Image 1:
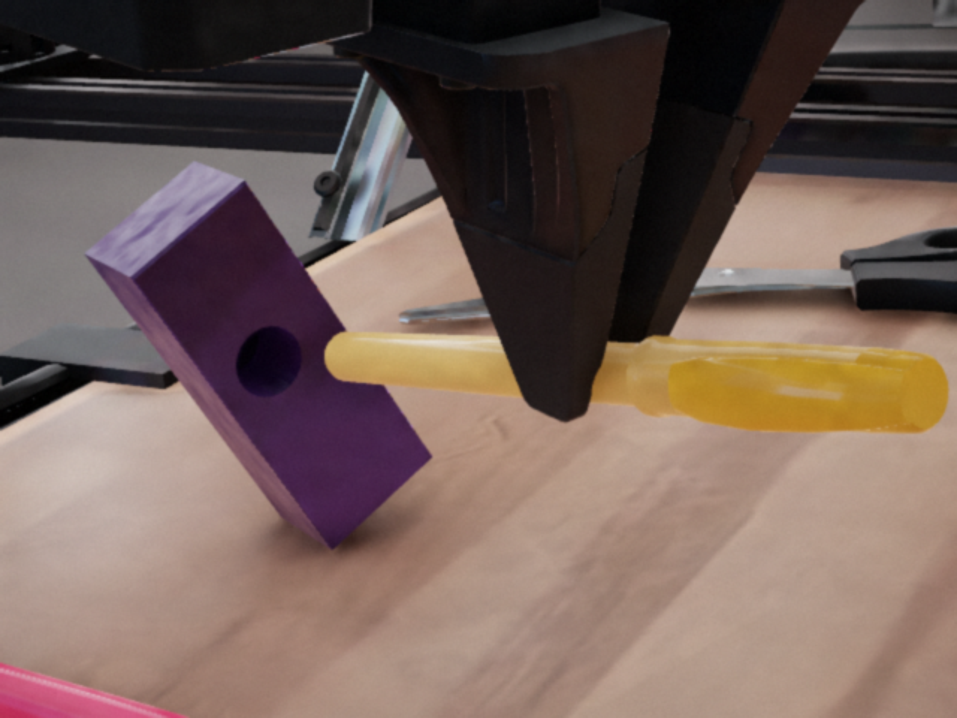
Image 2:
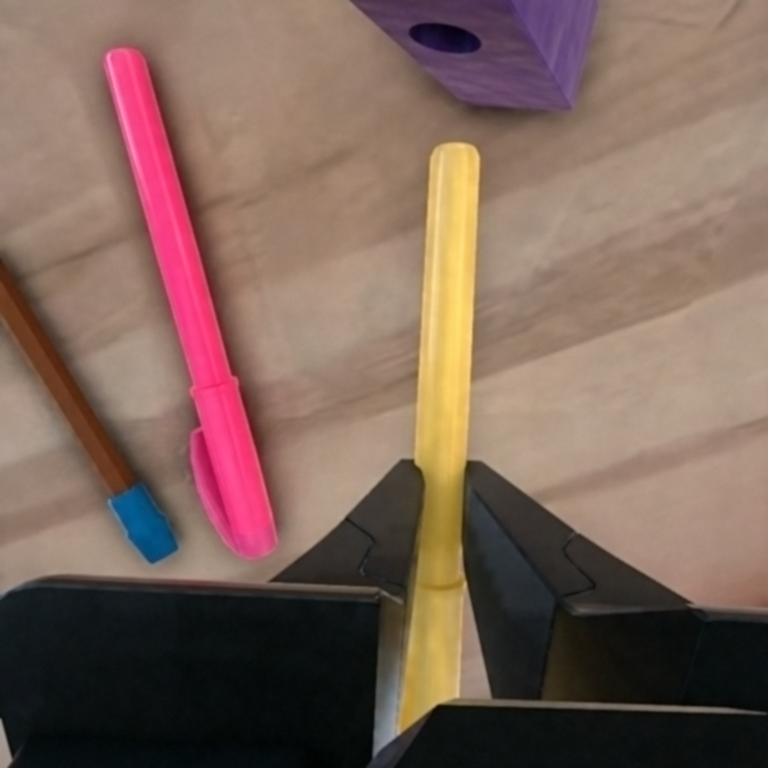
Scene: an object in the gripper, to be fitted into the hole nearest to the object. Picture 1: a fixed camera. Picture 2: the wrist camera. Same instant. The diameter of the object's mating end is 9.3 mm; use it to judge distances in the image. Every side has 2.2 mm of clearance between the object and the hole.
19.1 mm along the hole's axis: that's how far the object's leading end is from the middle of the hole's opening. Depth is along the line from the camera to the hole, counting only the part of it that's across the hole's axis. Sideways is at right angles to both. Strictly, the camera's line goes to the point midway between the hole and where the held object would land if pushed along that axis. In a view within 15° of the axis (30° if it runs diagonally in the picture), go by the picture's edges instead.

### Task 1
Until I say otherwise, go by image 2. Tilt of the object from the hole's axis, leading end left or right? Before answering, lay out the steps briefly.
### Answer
Leading end at (455, 150)
50 mm back along its center line: (442, 415)
If it were straight, that would be at (403, 402)
The difference has a component of 37.8 px right
At about 4.94 px/mm, that's 37.8 / 4.94 = 7.7 mm
Its tail end leans asin(7.7 / 50) = 9° that way, so its leading end points left
Answer: left
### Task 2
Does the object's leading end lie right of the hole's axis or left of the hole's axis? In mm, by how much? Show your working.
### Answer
Leading end at (455, 150), hole at (444, 39)
Gap along the axis ≈ 19.1 mm
Pushed straight in, it lands at (478, 36)
Its miss has a component of 32.4 px right
Scale that way ≈ 5.51 px/mm
Offset = 32.4 / 5.51 = 5.9 mm
Answer: 5.9 mm right
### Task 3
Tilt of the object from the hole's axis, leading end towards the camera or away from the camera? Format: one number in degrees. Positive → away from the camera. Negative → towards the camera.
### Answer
9
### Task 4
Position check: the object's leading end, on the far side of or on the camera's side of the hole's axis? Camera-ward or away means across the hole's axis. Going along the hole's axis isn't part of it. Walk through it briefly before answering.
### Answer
Image 2: leading end at (455, 150), hole at (444, 39)
Image 1: leading end at (341, 355), hole at (269, 361)
Let g be the gap along the axis, d the offset away from image 2's camera, and s the offset to the right in image 2
s ≈ 5.9 mm
In image 2 it looks 16.7 mm out along the axis: 0.95 g + 0.32 d - 0.01 s = 16.7
In image 1 it looks -7.0 mm across the axis (down is positive): 0.75 d - 0.66 s = -7.0
Solving: g = 19.0 mm, d = -4.1 mm
Answer: camera's side
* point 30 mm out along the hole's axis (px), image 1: (345, 401)
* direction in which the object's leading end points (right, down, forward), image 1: [-0.63, -0.04, 0.78]
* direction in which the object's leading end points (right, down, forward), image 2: [0.04, -1.00, -0.09]
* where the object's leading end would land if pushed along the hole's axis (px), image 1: (293, 332)
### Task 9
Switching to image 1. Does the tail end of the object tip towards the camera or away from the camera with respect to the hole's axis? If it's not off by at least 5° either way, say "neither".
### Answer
neither
